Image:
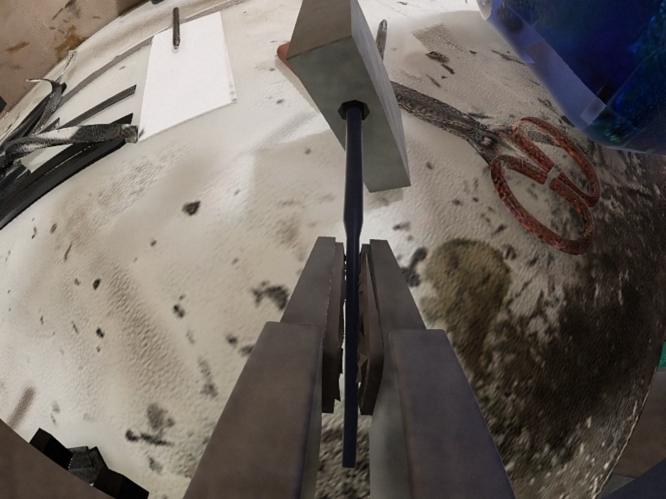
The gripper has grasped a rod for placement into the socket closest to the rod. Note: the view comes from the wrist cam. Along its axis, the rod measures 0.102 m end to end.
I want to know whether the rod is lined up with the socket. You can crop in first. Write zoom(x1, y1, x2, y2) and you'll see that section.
zoom(300, 80, 400, 180)
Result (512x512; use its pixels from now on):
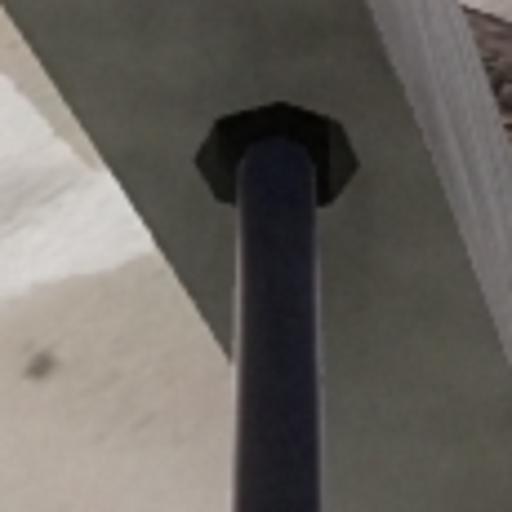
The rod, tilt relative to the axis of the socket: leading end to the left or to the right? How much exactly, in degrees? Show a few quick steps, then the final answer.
Leading end at [276, 167]
20 mm back along its center line: [278, 358]
If it were straight, that would be at [279, 387]
The difference has a component of 1.3 px to the left
At about 16.87 px/mm, that's 1.3 / 16.87 = 0.1 mm
Its tail end leans asin(0.1 / 20) = 0° that way
Answer: 0°
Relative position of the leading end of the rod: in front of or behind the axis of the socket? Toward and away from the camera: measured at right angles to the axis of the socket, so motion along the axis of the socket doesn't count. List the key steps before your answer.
Leading end at [276, 167], socket at [276, 162]
Gap along the axis ≈ 2.4 mm
Pushed straight in, it lands at [276, 144]
Its miss has a component of 17.9 px toward the viewer
Scale that way ≈ 10.33 px/mm
Offset = 17.9 / 10.33 = 1.7 mm
Answer: In front
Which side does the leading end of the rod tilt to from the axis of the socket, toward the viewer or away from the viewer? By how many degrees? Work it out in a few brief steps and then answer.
If it were straight, the rod would be seen about 42° from end-on
It's seen about 35° from end-on
Its tail end leans 42 - 35 = 7° toward the viewer, so its leading end points away from the viewer
Answer: 7° away
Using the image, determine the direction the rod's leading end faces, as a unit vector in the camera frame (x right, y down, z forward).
[0.04, -0.88, 0.48]
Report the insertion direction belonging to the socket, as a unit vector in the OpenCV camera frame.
[0.03, -0.93, 0.36]
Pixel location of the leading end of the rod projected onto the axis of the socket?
[277, 185]
